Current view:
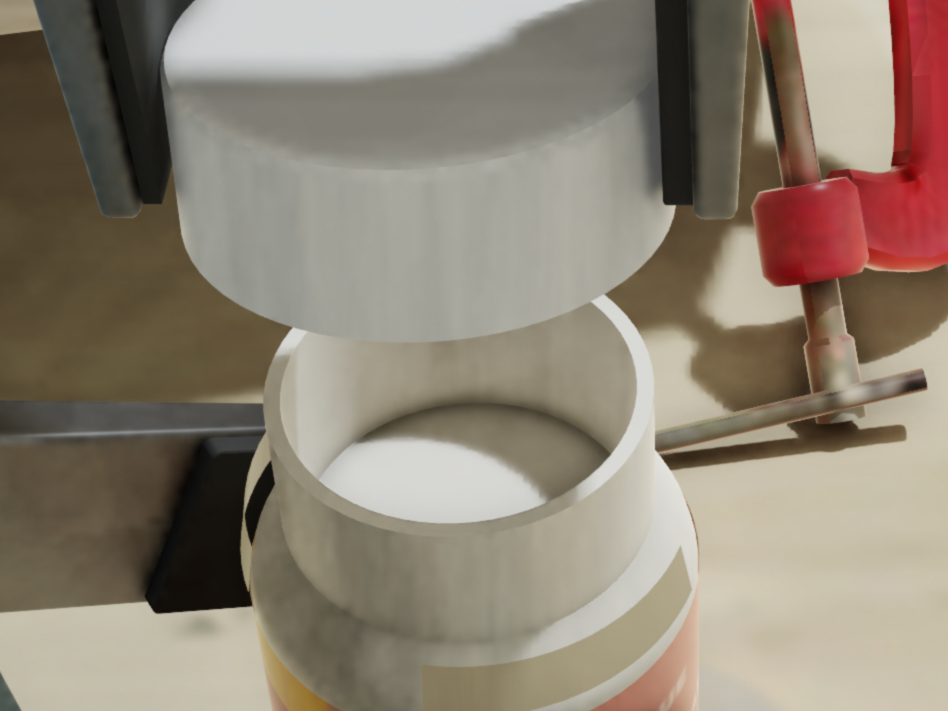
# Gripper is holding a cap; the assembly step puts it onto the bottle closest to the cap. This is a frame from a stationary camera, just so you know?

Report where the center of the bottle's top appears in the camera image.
(457, 386)
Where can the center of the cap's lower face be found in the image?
(427, 200)
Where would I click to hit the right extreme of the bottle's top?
(654, 365)
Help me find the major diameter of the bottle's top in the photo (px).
393 px
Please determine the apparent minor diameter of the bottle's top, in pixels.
283 px
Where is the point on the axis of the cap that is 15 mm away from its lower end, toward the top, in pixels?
(418, 75)
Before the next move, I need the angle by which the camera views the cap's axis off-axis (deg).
58.1 deg
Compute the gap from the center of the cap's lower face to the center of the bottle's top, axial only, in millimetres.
38.0 mm
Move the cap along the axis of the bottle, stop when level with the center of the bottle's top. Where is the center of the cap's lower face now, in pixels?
(453, 442)
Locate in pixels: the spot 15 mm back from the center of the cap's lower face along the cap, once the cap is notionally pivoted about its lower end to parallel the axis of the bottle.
(415, 90)
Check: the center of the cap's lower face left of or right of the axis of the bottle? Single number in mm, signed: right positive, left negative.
-1.1
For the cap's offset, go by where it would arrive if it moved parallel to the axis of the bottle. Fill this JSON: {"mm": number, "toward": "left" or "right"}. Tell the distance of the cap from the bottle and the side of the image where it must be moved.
{"mm": 1.1, "toward": "right"}
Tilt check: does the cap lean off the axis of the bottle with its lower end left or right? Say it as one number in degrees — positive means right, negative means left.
-1.9
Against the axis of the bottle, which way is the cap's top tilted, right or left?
Right
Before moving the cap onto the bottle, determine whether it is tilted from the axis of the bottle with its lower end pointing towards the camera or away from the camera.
Towards
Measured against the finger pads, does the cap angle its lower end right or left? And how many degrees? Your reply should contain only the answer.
Left, 0.9 deg
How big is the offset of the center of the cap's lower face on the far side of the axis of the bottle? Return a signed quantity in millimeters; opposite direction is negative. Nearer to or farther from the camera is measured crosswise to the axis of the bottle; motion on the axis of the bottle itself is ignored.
-8.8
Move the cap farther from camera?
Yes
